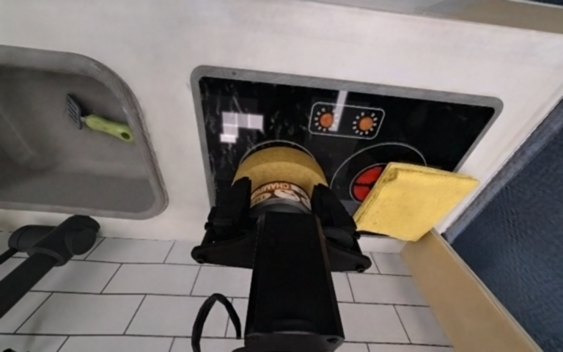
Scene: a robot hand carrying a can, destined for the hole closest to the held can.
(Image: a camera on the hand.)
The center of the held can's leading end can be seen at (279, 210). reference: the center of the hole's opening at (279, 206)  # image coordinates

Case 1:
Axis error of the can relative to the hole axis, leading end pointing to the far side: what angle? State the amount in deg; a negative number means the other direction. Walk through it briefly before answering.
Leading end at (279, 210)
10 mm back along its center line: (279, 216)
If it were straight, that would be at (279, 217)
The difference has a component of 1.0 px to the near side
At about 0.75 px/mm, that's 1.0 / 0.75 = 1.3 mm
Its back end leans asin(1.3 / 10) = 7° that way, so its leading end points to the far side
Answer: 7
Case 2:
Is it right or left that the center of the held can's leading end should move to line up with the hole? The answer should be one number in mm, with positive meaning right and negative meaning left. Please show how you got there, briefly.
Leading end at (279, 210), hole at (279, 206)
Gap along the axis ≈ 5.8 mm
Pushed straight in, it lands at (279, 206)
Its miss has a component of 0.6 px left
Scale that way ≈ 0.98 px/mm
Offset = 0.6 / 0.98 = 0.6 mm
Answer: 0.6
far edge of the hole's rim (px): (279, 228)
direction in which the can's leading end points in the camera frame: [-0.02, -0.44, 0.90]
